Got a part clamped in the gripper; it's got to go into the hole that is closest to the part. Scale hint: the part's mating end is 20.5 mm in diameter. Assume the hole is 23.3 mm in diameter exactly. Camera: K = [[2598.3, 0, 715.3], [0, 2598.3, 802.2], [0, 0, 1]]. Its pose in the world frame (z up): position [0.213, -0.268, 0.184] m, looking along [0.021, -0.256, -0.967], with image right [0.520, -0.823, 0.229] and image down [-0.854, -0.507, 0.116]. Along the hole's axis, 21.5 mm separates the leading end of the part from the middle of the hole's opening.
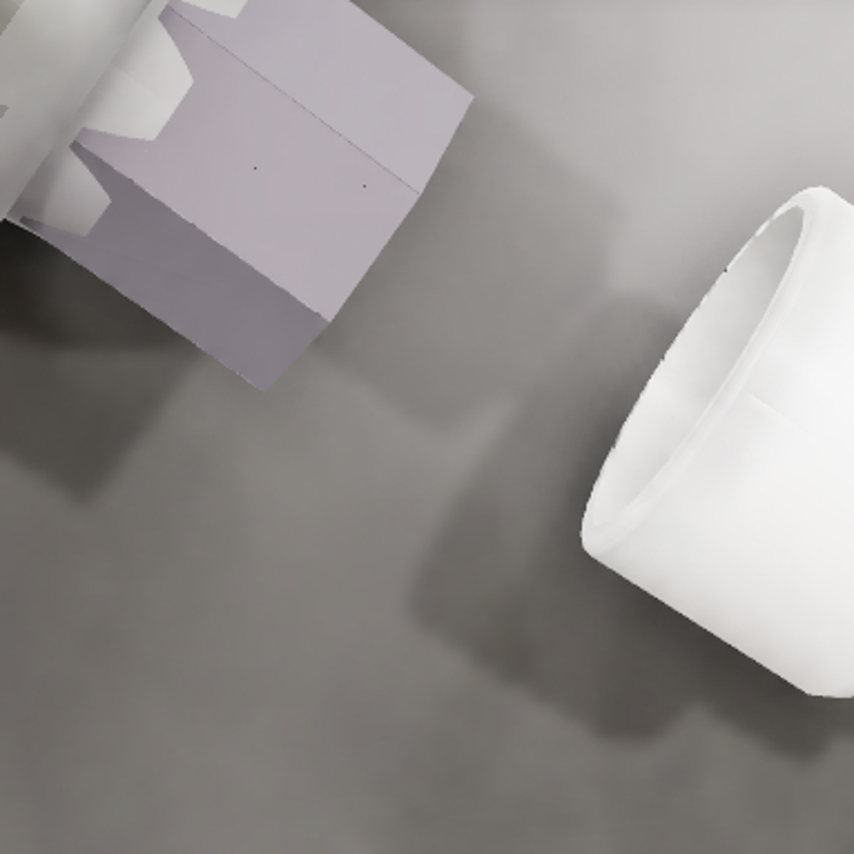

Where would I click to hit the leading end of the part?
(364, 238)
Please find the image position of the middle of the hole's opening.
(696, 366)
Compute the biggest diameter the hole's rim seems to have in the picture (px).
376
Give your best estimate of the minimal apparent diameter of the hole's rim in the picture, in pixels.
60
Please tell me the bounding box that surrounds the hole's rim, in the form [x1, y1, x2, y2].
[593, 205, 804, 522]
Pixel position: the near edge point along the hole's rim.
(724, 381)
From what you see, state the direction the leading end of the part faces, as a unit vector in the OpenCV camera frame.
[0.78, 0.53, 0.33]
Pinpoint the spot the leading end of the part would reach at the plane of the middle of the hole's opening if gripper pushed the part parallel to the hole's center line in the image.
(671, 438)
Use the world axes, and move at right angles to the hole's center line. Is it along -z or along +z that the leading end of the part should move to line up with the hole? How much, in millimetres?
6.2 mm -z
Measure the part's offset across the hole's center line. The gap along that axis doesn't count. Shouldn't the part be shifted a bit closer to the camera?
No
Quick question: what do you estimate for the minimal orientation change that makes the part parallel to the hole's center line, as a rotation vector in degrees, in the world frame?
[-5, 0, 2]
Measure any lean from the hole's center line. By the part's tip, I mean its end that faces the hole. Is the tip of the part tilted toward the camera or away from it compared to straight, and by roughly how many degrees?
Away from the camera, 4.5°
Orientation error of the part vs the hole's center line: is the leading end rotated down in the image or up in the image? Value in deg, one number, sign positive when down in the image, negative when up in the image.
2.8
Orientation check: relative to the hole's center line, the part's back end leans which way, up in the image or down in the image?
up
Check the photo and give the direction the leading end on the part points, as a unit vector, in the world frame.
[-0.04, -1.00, -0.08]
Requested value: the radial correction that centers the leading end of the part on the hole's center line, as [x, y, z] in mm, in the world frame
[5.5, 0.0, -6.2]
